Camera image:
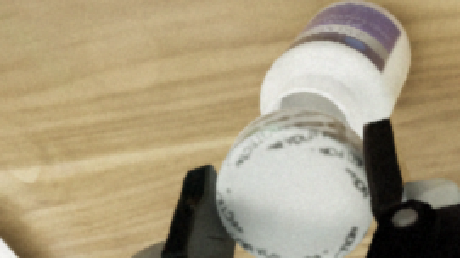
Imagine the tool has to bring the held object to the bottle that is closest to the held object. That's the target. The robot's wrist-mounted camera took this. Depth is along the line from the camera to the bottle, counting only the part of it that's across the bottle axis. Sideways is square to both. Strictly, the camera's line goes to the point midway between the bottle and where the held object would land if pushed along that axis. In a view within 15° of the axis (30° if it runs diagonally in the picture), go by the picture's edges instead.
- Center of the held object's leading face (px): (300, 173)
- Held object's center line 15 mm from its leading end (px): (293, 198)
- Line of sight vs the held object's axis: 26°
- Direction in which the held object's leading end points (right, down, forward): [0.18, -0.37, 0.91]
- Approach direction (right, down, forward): [0.32, -0.40, 0.86]
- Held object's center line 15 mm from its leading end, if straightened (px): (285, 200)
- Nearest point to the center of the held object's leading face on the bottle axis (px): (265, 200)

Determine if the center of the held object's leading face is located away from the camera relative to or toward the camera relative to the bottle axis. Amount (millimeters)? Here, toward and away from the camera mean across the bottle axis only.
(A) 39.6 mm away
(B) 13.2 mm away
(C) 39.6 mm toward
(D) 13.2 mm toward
D

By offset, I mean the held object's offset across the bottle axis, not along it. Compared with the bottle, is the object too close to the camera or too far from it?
Too close

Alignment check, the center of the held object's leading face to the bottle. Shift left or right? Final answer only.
Left

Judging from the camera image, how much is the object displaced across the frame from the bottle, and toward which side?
4.3 mm toward the right

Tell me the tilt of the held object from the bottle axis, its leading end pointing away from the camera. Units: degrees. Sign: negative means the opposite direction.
6

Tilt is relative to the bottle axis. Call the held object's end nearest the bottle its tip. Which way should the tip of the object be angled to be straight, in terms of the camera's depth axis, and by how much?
Toward the camera, 6°

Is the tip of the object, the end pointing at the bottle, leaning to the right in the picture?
No

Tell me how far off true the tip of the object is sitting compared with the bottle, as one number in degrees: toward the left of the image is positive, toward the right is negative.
6°
